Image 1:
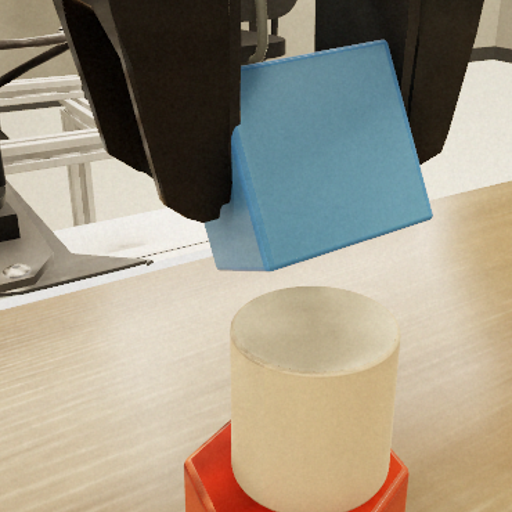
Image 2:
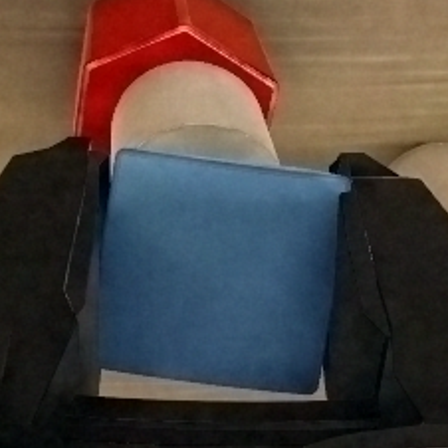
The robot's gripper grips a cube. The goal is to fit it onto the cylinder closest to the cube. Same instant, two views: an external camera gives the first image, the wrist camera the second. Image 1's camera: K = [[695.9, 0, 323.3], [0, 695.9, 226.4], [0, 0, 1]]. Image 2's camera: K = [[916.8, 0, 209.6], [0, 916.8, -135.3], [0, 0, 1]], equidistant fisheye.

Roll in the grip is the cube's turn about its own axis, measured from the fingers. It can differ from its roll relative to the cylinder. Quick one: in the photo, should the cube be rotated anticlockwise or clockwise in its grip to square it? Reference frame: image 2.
It should be rotated anticlockwise in its grip.

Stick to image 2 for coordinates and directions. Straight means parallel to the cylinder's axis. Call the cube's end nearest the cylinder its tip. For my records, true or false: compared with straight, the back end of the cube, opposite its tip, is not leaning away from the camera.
True

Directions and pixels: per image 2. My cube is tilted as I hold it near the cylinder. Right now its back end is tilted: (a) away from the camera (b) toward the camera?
b
